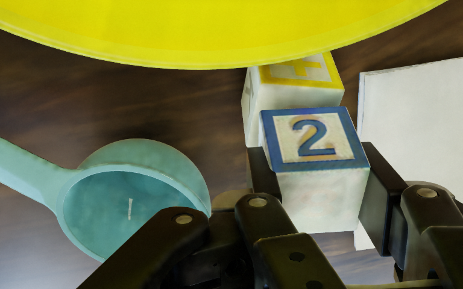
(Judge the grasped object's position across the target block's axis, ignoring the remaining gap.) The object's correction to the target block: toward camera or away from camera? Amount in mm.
Toward camera, 7.0 mm.
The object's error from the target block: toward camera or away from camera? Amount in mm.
Away from camera, 7.0 mm.
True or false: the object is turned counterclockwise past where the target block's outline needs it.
True
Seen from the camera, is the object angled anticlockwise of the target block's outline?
Yes
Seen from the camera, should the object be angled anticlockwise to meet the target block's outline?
No
